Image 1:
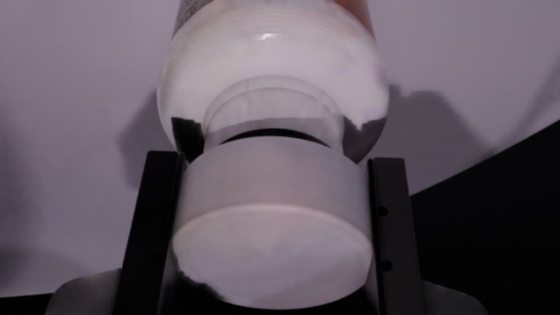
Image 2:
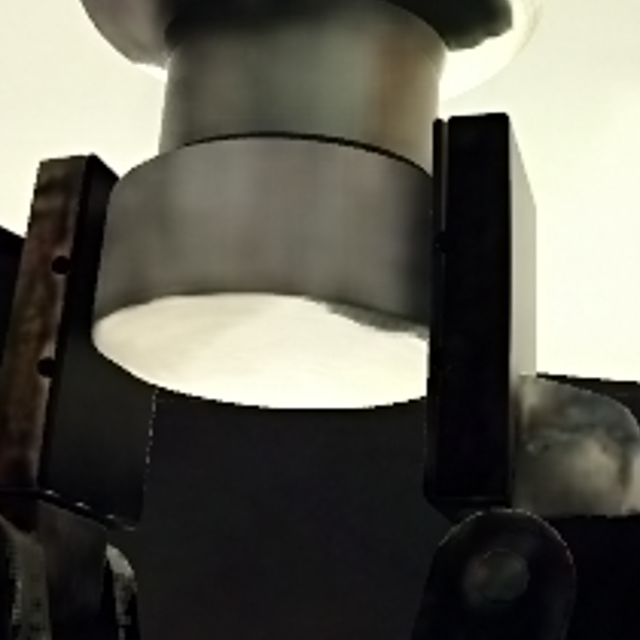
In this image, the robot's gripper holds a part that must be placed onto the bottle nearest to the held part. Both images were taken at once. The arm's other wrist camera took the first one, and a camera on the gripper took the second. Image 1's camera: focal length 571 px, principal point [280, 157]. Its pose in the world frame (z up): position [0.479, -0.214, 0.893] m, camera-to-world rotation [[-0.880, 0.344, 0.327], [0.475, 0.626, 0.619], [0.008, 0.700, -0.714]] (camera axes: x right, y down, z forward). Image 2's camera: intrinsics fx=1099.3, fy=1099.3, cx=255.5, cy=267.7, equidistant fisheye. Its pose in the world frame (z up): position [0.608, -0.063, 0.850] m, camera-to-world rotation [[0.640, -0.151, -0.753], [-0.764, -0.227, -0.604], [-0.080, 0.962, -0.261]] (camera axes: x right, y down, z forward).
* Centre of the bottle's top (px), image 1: [273, 183]
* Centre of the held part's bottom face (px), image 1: [275, 199]
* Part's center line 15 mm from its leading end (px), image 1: [272, 264]
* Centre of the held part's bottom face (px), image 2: [288, 225]
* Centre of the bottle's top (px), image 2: [295, 186]
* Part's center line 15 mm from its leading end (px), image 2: [279, 357]
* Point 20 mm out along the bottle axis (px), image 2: [282, 366]
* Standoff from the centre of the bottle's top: 5 mm
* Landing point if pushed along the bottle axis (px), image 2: [291, 186]
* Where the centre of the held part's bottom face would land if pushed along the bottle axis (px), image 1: [275, 183]
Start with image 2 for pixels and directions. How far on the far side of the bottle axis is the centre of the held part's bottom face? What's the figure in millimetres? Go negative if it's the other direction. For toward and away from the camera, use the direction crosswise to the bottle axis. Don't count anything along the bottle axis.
0
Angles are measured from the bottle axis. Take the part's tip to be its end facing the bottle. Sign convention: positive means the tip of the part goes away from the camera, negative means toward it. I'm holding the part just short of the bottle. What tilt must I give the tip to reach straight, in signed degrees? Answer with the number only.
-6.5
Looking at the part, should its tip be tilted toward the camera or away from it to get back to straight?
toward
